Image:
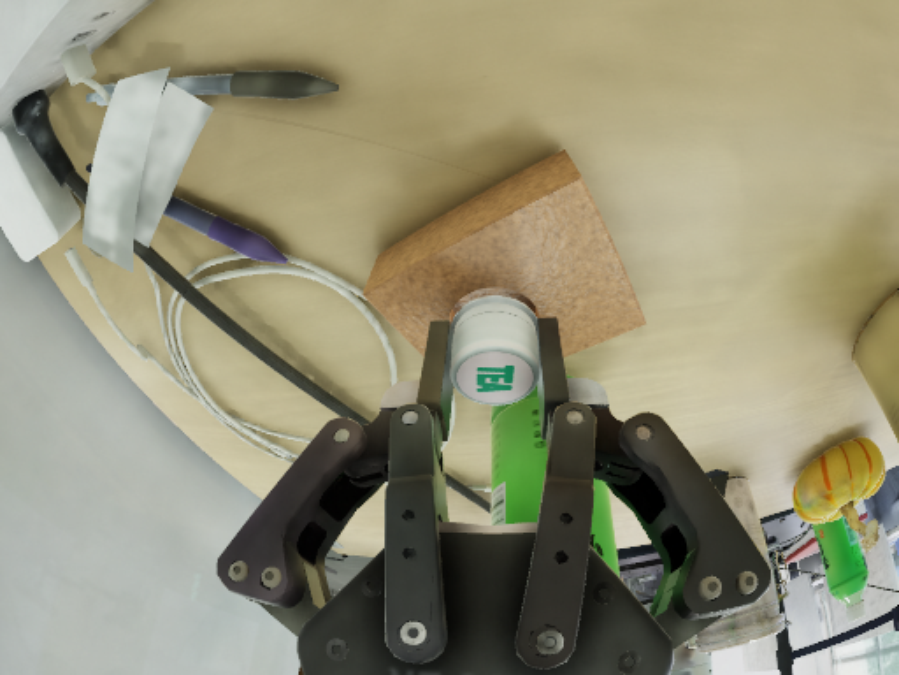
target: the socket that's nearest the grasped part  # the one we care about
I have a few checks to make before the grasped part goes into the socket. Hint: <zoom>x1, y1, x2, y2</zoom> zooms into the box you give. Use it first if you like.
<zoom>390, 190, 630, 430</zoom>
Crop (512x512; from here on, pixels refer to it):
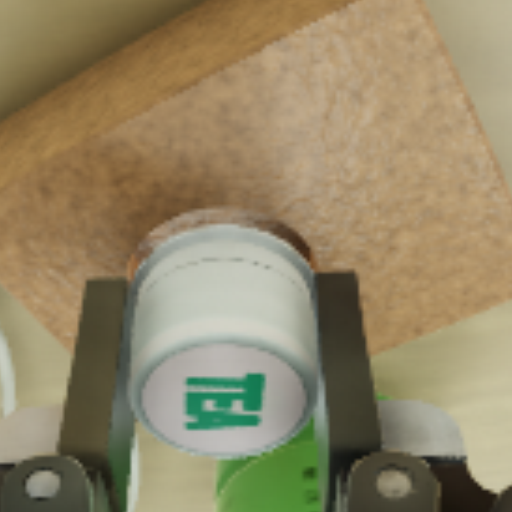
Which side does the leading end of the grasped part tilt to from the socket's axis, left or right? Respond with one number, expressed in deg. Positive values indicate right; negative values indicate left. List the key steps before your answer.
Leading end at (224, 300)
20 mm back along its center line: (224, 385)
If it were straight, that would be at (225, 387)
The difference has a component of 0.7 px left
At about 6.39 px/mm, that's 0.7 / 6.39 = 0.1 mm
Its back end leans asin(0.1 / 20) = 0° that way
Answer: 0
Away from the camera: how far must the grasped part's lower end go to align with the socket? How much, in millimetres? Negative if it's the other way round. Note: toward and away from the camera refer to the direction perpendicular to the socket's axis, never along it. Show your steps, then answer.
Leading end at (224, 300), socket at (223, 286)
Gap along the axis ≈ 16.0 mm
Pushed straight in, it lands at (223, 243)
Its miss has a component of 43.3 px toward the camera
Scale that way ≈ 4.0 px/mm
Offset = 43.3 / 4.0 = 10.8 mm
Answer: +10.8
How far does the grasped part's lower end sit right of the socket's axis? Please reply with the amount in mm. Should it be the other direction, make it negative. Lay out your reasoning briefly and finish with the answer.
Leading end at (224, 300), socket at (223, 286)
Gap along the axis ≈ 16.0 mm
Pushed straight in, it lands at (223, 243)
Its miss has a component of 0.7 px right
Scale that way ≈ 5.21 px/mm
Offset = 0.7 / 5.21 = 0.1 mm
Answer: +0.1
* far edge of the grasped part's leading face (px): (224, 366)
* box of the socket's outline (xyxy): [126, 207, 320, 354]
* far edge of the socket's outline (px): (224, 354)
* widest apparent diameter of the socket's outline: 194 px
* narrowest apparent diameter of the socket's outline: 146 px
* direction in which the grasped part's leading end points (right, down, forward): [0.08, -0.67, 0.73]
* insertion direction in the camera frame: [0.08, -0.69, 0.72]
